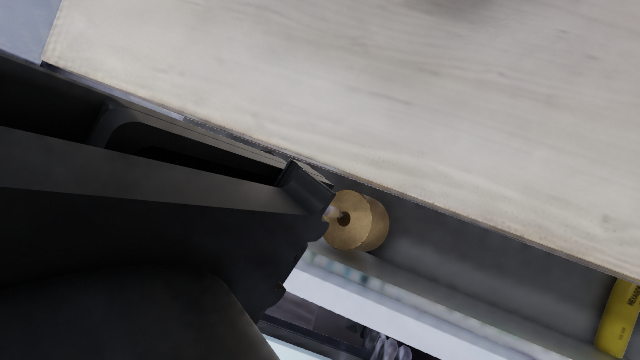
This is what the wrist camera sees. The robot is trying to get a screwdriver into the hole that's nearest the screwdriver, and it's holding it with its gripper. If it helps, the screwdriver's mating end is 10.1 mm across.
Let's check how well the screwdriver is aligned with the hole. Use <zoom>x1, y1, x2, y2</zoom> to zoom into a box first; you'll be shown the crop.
<zoom>290, 180, 390, 280</zoom>
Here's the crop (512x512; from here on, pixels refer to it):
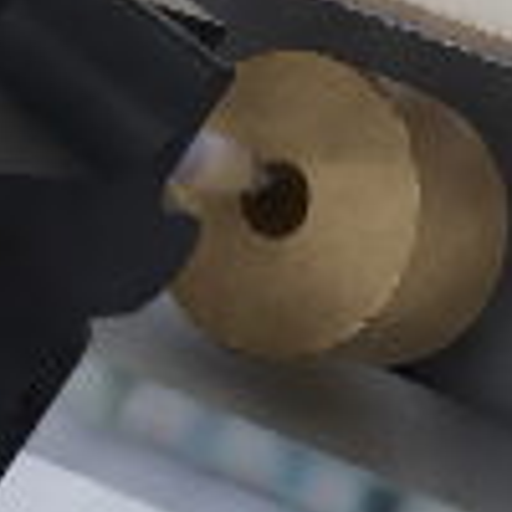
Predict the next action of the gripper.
Shift the screwdriver 3 mm down in the image and 2 mm closer to the camera. Then slide it straight in.
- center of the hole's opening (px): (275, 199)
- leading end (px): (268, 179)
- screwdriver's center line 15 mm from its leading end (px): (223, 166)
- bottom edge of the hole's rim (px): (266, 238)
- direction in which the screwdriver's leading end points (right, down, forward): [0.58, 0.24, 0.78]
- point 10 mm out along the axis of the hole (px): (245, 192)
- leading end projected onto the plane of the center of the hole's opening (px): (270, 179)
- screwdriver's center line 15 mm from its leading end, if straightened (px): (222, 167)
